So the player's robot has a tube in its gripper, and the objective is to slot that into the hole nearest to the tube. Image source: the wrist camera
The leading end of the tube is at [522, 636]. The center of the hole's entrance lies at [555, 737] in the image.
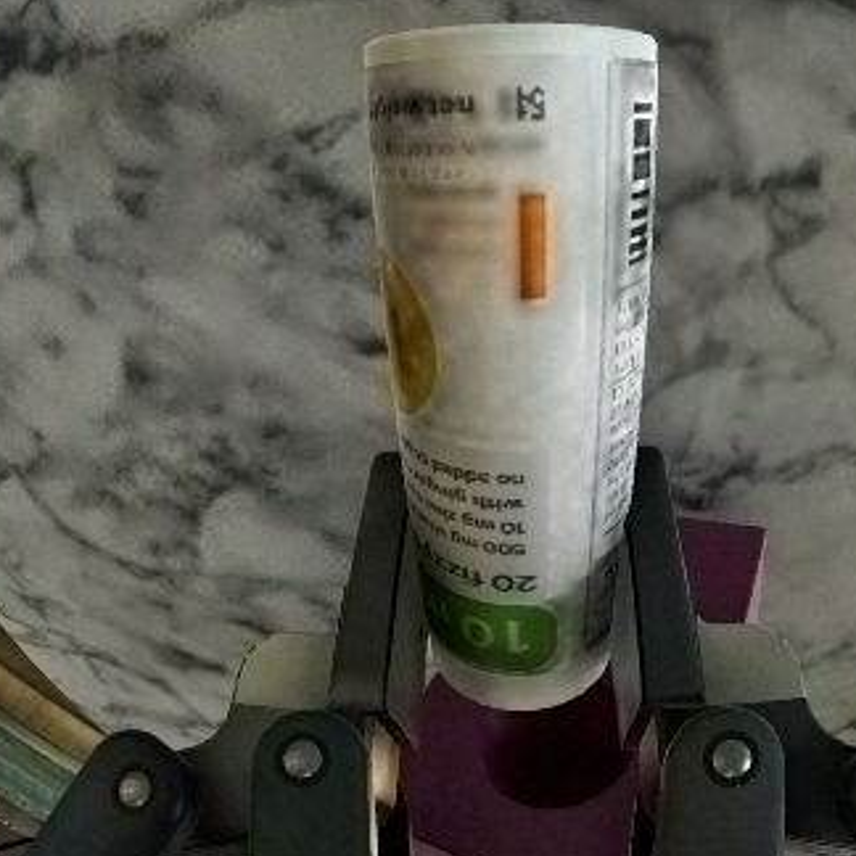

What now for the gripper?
Swing the tube's tail end 10° left, pivoting on its leading end. Then guide it straight in.
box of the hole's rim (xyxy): [477, 674, 635, 808]
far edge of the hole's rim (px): [537, 678]
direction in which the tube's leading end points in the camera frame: [0.02, 0.84, 0.54]
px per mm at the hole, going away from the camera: 4.3
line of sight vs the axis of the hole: 31°
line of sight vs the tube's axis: 40°
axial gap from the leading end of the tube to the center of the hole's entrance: 32.1 mm
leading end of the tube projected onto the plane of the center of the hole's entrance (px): [552, 737]
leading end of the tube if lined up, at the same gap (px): [526, 636]
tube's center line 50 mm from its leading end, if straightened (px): [440, 343]
